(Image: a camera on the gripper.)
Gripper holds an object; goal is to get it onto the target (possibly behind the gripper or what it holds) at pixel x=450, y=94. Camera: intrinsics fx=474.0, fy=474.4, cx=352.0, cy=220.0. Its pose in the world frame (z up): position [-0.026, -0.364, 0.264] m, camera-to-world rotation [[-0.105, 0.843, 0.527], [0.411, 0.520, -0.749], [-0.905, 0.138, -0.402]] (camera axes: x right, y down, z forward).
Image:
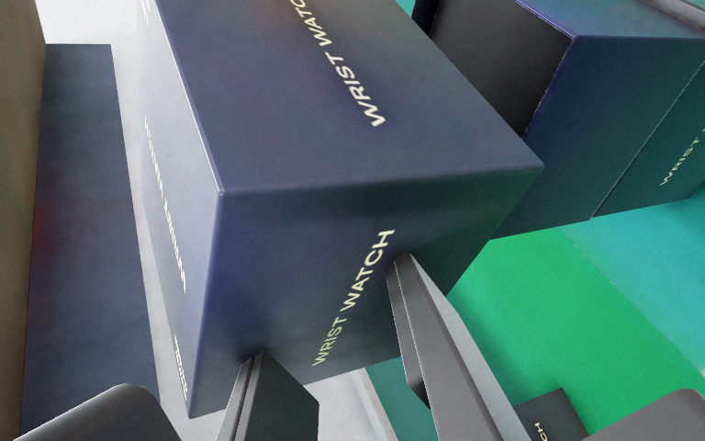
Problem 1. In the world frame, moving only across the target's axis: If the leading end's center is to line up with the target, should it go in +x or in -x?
-x
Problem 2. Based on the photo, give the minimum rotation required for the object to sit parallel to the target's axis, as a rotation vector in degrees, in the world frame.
[3, 4, 0]
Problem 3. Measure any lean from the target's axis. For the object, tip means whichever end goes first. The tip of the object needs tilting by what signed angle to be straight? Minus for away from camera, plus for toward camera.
+4°
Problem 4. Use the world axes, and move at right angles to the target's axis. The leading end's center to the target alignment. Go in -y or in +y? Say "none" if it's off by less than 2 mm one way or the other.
-y
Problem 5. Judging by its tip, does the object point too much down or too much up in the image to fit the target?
down
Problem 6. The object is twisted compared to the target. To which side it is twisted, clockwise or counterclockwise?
Clockwise
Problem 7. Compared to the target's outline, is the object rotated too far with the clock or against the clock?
with
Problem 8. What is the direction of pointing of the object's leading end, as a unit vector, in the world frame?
[0.06, -0.05, -1.00]
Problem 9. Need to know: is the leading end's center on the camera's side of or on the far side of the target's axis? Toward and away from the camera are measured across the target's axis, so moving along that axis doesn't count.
camera's side
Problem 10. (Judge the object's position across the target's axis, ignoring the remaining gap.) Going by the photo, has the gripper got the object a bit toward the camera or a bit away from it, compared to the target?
A bit toward the camera, 20.2 mm.
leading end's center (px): (388, 175)
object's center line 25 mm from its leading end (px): (322, 180)
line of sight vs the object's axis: 57°
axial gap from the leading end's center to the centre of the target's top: 42.0 mm
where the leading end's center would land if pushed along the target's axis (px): (485, 163)
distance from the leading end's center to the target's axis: 34.4 mm
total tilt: 5°
